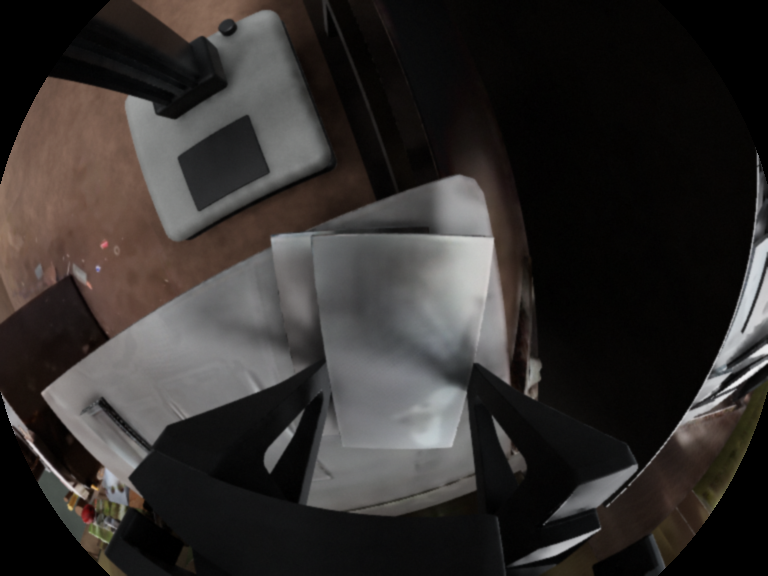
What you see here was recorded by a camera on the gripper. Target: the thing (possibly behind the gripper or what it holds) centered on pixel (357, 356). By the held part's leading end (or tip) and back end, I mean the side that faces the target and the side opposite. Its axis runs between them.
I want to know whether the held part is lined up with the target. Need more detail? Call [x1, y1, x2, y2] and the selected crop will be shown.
[160, 160, 530, 530]
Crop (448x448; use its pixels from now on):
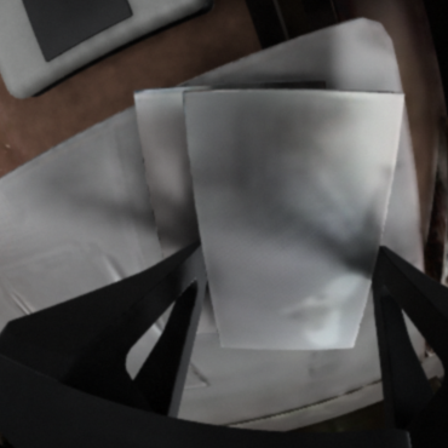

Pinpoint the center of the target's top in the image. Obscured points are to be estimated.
x=238, y=238

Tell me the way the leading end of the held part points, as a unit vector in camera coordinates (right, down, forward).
[0.03, -0.41, 0.91]

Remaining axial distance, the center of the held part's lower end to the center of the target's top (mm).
13.1 mm

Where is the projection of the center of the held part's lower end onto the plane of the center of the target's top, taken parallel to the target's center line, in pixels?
x=284, y=232

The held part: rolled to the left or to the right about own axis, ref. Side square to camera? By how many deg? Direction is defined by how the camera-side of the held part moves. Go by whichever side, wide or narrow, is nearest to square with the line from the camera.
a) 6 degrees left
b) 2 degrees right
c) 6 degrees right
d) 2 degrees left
b

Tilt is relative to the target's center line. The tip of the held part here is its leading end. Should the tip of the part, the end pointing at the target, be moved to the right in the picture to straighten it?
No

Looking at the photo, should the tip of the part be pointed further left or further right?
It should be pointed further left.

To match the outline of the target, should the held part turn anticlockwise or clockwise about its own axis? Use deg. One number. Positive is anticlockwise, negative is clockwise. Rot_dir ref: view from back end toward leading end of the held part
0

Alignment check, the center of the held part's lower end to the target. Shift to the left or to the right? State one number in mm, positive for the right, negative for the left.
-17.0

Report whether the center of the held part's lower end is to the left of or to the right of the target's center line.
Right
